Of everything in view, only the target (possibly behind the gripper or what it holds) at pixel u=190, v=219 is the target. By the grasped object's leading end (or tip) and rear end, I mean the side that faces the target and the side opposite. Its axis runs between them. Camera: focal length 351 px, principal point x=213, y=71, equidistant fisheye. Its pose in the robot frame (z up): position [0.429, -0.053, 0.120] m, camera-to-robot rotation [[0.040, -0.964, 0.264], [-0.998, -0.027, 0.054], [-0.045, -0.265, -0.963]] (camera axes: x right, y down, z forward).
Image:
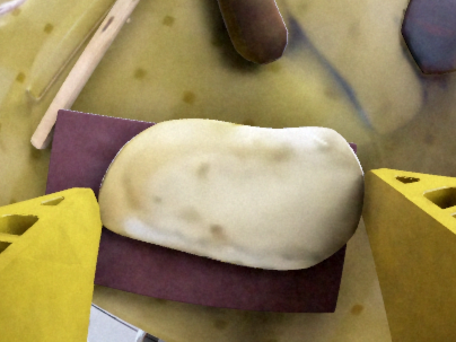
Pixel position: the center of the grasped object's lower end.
x=231, y=195
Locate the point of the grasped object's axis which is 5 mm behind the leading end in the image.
x=231, y=199
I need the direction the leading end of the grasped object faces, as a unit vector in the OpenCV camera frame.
[0.03, 0.13, 0.99]
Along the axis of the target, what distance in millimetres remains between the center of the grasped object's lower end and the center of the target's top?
Unclear from nearly end-on: probably 0 to 12 mm. A look from the side would settle it.
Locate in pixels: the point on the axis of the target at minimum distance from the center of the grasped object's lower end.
x=187, y=222
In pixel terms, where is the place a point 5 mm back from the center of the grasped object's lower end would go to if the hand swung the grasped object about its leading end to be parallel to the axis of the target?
x=231, y=197
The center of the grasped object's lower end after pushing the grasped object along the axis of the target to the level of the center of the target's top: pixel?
x=231, y=194
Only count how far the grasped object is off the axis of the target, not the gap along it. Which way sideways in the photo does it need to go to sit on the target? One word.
left
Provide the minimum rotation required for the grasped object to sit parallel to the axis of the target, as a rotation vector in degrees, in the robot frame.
[-1, 8, 0]
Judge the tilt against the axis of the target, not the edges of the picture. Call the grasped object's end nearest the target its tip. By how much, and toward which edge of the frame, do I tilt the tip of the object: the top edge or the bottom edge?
7.7° toward the bottom edge
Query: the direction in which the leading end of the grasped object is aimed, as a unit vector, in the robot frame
[0.13, 0.02, -0.99]
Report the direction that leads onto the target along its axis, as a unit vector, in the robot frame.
[0.00, 0.00, -1.00]
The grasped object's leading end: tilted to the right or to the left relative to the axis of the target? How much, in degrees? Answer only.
0.9° left
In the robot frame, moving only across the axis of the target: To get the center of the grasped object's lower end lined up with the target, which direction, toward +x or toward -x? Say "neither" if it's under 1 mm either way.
-x
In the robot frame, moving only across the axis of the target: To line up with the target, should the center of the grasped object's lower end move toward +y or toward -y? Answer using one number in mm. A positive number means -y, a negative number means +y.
-12.0
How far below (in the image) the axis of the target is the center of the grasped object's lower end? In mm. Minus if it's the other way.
-8.0
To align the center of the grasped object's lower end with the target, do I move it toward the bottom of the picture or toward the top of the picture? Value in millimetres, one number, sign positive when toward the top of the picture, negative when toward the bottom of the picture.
-8.0
